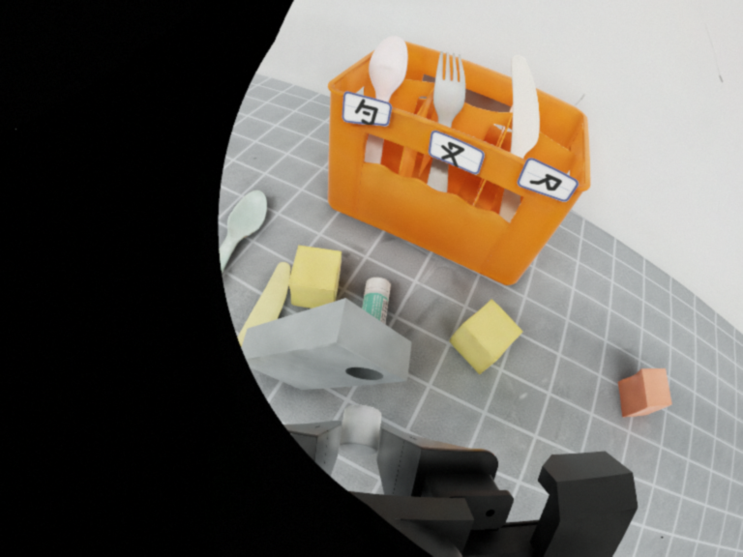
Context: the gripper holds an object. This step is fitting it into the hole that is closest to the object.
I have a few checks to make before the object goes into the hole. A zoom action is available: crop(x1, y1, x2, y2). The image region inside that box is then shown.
crop(300, 350, 430, 480)
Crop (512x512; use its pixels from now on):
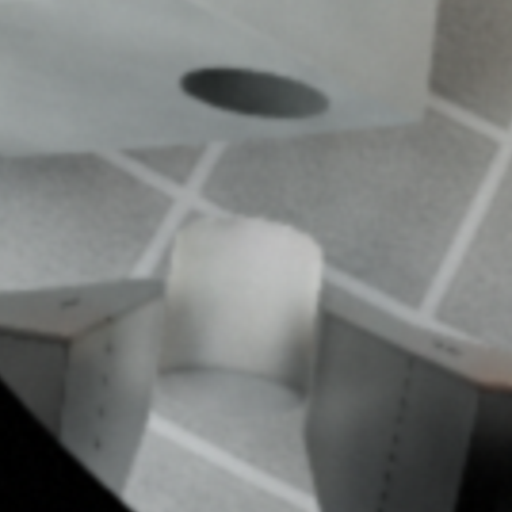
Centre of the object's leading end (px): (249, 248)
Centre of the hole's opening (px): (254, 94)
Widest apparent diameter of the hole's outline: 152 px
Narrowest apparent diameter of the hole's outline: 44 px
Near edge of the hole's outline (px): (257, 70)
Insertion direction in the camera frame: [0.15, -0.83, 0.54]
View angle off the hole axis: 72.7°
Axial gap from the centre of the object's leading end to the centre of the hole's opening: 21.6 mm
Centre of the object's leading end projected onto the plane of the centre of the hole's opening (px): (273, 97)

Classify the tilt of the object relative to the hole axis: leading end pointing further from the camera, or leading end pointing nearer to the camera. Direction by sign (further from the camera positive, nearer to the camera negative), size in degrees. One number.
+13.5

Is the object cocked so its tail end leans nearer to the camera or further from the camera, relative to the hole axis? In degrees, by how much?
Nearer, 13.5°

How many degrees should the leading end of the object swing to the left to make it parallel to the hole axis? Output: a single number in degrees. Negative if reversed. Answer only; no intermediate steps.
-1.0

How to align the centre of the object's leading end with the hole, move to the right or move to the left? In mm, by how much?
Left, 2.7 mm
